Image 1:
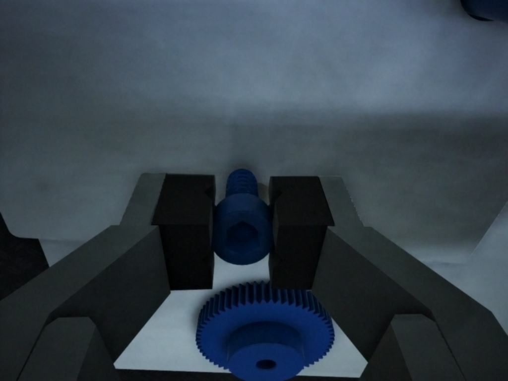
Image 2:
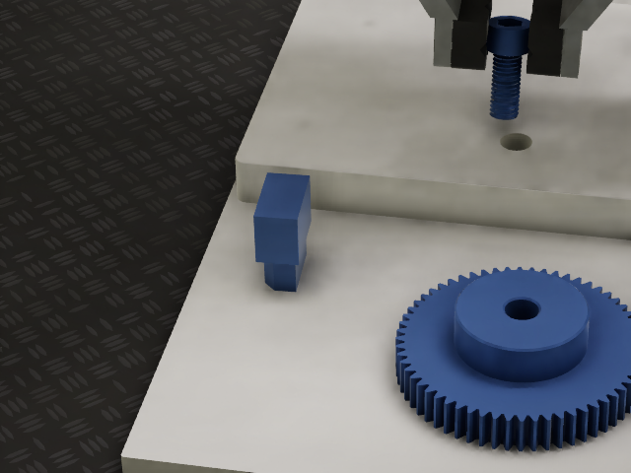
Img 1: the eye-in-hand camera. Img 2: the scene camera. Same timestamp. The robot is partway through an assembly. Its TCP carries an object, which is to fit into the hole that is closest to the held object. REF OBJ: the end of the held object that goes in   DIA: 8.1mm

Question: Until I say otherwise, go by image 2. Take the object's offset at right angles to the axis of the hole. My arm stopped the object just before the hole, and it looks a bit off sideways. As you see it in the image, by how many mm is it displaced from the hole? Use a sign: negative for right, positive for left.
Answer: +3.6 mm
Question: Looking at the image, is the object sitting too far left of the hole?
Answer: Yes
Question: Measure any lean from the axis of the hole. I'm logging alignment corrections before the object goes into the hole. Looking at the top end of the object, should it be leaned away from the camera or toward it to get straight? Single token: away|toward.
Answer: toward
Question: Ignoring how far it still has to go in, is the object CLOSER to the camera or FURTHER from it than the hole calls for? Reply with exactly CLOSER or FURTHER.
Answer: FURTHER
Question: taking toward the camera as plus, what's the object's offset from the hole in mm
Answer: -7.3 mm
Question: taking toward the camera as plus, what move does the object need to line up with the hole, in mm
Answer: +7.3 mm
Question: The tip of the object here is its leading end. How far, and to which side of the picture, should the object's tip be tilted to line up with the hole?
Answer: 2° to the right
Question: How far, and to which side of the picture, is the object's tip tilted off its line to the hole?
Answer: 2° to the left
